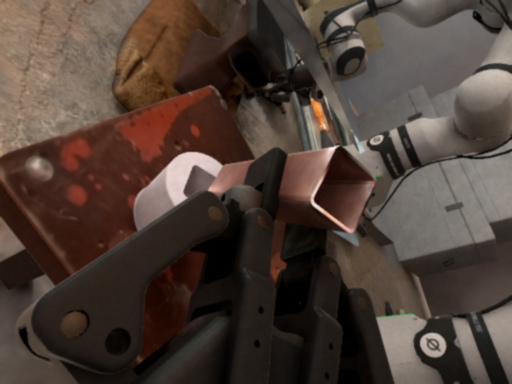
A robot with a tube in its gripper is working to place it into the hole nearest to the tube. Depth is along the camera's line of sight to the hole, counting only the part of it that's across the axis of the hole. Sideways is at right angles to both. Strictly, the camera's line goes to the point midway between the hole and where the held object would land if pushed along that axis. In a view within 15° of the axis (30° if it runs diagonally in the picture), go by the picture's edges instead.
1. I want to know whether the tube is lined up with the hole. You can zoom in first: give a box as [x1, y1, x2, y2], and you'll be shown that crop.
[140, 90, 340, 290]
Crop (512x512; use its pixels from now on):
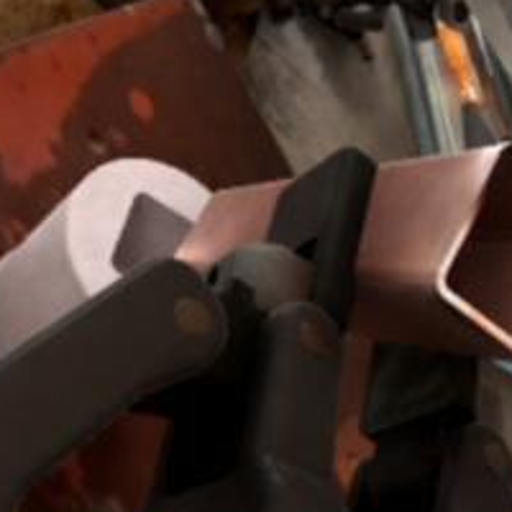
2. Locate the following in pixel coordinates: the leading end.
[229, 253]
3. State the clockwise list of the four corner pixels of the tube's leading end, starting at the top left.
[216, 186], [288, 238], [242, 319], [166, 269]
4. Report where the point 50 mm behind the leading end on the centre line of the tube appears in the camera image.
[326, 254]
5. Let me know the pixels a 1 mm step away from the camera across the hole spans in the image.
3.1
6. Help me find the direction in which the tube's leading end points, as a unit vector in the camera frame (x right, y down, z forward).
[-0.46, -0.01, 0.89]
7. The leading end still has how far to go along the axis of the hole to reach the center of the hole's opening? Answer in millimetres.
9 mm
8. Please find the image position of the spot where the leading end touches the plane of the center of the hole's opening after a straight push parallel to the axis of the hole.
[210, 267]
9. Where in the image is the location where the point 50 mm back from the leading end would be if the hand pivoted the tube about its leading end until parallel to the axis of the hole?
[362, 159]
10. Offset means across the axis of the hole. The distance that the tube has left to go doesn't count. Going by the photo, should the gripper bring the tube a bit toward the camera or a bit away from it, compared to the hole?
A bit toward the camera, 9 mm.
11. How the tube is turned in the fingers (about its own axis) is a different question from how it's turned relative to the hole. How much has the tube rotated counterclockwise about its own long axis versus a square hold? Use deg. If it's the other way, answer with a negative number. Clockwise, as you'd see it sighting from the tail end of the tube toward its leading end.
-1
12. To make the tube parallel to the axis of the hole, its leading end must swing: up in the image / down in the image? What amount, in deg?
Down, 12°
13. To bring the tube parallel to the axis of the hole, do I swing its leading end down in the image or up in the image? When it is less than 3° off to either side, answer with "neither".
Down
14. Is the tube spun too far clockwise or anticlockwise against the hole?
clockwise
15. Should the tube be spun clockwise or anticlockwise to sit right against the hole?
anticlockwise
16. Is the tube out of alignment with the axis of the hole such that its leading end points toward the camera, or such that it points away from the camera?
Away
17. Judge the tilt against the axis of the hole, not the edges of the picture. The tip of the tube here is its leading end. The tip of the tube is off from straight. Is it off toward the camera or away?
away
